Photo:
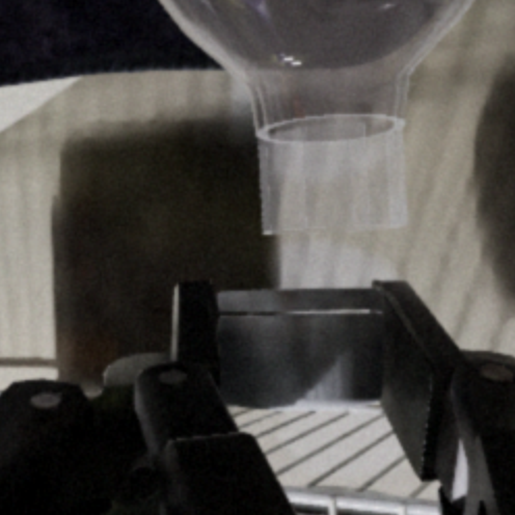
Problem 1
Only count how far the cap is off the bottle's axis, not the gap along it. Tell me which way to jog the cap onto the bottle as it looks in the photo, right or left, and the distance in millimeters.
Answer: Right, 7 millimeters
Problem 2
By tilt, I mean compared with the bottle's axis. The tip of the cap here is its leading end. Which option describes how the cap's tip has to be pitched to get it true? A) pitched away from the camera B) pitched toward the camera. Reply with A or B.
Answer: B
